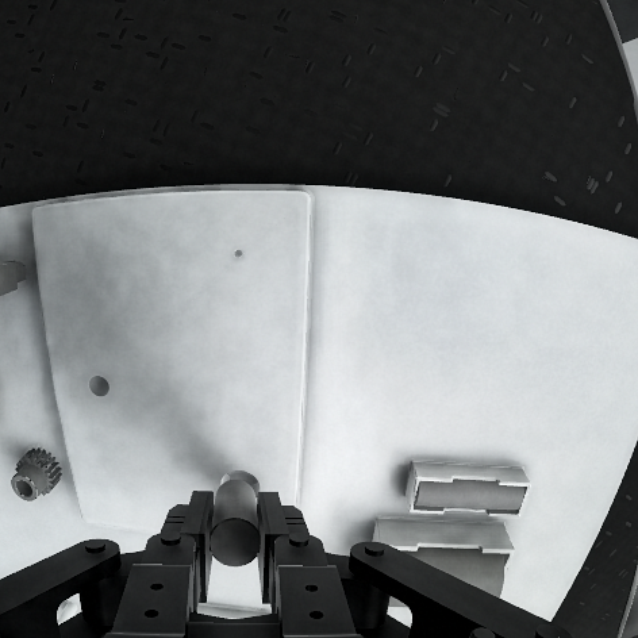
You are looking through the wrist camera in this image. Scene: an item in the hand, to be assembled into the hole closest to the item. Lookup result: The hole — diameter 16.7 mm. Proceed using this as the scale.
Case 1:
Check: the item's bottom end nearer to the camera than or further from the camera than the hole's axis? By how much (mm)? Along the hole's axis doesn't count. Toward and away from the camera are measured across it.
nearer, 2.7 mm
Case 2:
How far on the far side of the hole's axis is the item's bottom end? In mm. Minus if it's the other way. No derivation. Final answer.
-2.7
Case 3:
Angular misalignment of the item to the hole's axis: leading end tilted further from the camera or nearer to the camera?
further
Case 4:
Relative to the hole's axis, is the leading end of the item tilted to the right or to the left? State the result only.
left
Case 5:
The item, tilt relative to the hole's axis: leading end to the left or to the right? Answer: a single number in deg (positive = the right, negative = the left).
-4
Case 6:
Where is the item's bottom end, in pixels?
(235, 498)
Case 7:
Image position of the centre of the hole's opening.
(240, 487)
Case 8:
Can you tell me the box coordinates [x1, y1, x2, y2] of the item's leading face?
[215, 479, 255, 517]
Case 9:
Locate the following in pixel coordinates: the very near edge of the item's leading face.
(240, 479)
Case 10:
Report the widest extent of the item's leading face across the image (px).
40 px
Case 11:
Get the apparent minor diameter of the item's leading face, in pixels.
38 px
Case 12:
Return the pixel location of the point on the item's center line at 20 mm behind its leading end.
(235, 513)
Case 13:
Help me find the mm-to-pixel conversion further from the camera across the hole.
1.9
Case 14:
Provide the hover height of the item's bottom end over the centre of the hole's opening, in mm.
12.0 mm
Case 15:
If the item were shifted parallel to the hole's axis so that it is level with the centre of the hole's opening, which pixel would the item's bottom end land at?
(240, 481)
